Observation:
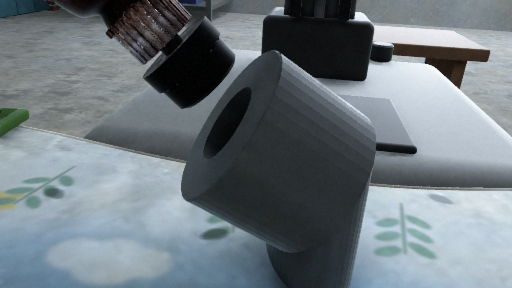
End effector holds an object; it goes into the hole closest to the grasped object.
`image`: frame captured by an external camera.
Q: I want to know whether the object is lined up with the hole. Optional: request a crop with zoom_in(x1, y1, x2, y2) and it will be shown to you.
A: zoom_in(80, 0, 310, 230)
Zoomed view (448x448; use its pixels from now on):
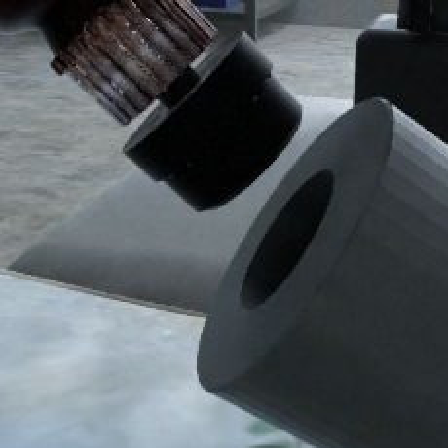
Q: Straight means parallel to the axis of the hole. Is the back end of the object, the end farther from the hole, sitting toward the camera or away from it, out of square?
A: Toward the camera
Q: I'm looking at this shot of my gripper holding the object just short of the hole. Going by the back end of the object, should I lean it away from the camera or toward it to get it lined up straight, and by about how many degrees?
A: Away from the camera, 2.5°
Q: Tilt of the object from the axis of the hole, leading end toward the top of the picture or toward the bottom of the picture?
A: Down
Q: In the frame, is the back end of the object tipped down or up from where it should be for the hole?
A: up
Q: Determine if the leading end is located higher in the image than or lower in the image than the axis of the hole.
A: Higher
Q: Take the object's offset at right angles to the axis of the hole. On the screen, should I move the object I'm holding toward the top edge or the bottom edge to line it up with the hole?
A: bottom
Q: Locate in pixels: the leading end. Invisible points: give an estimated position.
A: (252, 162)
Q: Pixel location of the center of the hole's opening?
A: (285, 238)
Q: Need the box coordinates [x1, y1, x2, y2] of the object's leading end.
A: [199, 108, 307, 217]
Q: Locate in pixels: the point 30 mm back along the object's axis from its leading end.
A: (122, 31)
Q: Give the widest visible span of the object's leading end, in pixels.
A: 150 px
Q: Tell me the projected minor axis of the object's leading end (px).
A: 32 px
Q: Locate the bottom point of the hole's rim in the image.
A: (241, 308)
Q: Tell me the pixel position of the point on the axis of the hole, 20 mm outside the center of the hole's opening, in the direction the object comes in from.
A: (190, 179)
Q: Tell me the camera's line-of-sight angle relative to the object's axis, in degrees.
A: 78.0 deg
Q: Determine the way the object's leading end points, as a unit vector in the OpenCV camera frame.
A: [0.66, 0.65, 0.39]
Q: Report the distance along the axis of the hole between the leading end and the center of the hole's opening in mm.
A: 12.4 mm
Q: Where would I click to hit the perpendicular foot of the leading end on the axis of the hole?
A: (227, 203)
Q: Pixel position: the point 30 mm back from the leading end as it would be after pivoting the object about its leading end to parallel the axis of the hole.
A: (98, 61)
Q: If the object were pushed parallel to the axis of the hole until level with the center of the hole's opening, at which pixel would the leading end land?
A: (309, 199)
